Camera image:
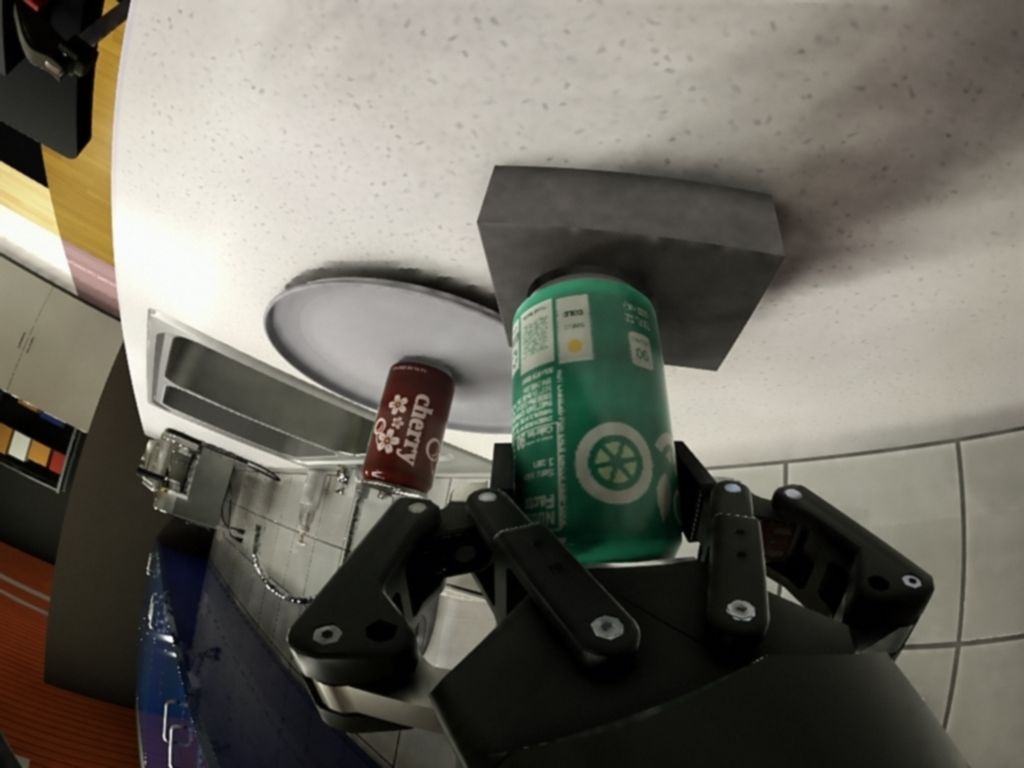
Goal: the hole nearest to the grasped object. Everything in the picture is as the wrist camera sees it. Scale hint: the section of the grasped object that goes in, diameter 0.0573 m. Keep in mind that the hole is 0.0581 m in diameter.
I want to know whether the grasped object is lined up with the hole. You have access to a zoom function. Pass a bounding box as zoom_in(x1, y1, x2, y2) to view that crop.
zoom_in(340, 180, 830, 670)
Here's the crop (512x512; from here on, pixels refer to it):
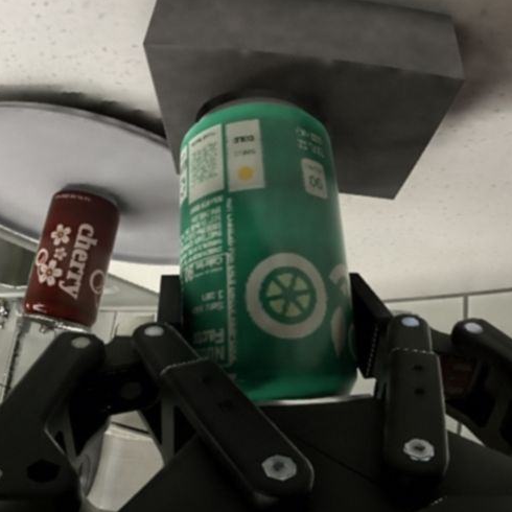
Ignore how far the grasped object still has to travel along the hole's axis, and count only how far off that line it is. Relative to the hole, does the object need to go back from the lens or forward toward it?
Back from the lens, 12.7 mm.
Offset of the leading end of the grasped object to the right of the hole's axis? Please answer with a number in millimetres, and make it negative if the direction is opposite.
-3.7
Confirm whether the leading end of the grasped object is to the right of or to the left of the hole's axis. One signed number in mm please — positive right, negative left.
-3.7
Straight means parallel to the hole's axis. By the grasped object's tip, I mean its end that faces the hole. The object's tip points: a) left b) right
a
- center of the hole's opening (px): (263, 132)
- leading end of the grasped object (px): (254, 132)
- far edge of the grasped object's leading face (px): (251, 162)
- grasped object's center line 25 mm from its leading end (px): (258, 189)
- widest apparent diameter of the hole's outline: 137 px
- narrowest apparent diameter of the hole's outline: 76 px
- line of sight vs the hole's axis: 57°
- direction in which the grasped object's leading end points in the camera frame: [0.01, -0.91, 0.41]
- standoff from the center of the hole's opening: 9.0 mm
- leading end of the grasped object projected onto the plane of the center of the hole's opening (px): (256, 113)
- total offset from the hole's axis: 13.2 mm
